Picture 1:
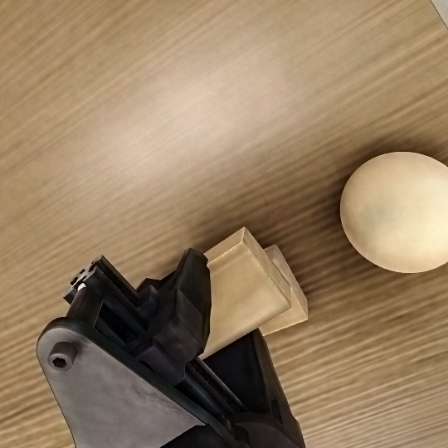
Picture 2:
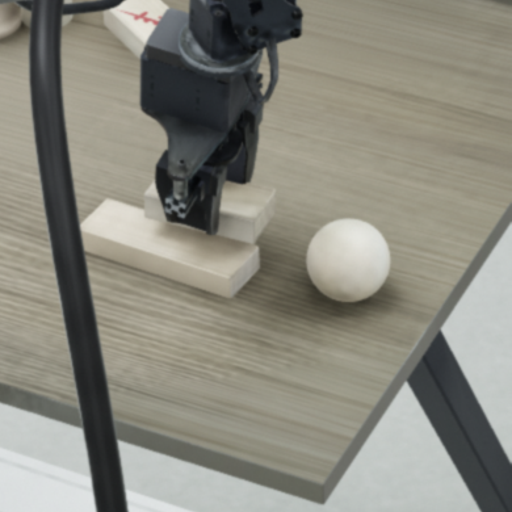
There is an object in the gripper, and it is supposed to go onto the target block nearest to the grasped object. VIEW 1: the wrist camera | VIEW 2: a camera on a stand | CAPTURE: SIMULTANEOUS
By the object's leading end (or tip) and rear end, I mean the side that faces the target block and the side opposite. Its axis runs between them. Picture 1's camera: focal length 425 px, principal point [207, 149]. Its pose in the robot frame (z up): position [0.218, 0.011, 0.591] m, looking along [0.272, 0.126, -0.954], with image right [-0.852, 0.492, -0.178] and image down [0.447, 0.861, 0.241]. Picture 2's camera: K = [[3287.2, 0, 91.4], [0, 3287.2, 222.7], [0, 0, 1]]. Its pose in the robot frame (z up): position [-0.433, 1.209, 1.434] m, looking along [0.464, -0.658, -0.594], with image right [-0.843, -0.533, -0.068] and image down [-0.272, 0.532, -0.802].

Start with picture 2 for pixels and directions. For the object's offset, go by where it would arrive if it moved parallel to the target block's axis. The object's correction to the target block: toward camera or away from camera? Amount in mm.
Toward camera, 5 mm.

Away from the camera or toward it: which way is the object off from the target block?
away

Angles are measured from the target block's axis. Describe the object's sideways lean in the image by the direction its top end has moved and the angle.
Right, 2°

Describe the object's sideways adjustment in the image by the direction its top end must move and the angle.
Left, 2°

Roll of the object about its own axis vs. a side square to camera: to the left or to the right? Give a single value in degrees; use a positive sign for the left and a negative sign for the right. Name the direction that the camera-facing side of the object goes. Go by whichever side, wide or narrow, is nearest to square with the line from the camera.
22

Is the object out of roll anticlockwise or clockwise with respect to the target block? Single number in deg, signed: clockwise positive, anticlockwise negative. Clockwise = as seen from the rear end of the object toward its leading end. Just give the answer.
-8

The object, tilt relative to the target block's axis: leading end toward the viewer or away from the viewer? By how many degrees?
0°

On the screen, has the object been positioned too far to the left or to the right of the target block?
It has been positioned too far to the right.

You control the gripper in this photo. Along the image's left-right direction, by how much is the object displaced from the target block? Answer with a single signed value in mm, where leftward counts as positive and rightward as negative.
-22 mm

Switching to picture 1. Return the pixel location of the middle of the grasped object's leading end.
[206, 295]

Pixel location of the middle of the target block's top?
[196, 327]

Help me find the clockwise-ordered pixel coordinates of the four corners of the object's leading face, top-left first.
[127, 303], [244, 225], [291, 285], [171, 357]

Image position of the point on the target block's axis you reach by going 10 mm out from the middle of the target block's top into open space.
[191, 343]

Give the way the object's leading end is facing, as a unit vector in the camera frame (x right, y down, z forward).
[0.15, -0.21, 0.97]

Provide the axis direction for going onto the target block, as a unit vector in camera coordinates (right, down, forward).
[0.18, -0.24, 0.95]

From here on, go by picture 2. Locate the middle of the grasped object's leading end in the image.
[209, 214]

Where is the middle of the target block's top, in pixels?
[167, 237]

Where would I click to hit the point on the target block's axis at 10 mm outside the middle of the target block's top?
[166, 221]

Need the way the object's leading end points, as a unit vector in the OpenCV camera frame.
[0.03, 0.80, 0.60]

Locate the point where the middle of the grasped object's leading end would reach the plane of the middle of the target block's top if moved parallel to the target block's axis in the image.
[210, 228]

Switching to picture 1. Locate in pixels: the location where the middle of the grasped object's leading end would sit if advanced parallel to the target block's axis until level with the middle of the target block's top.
[210, 283]
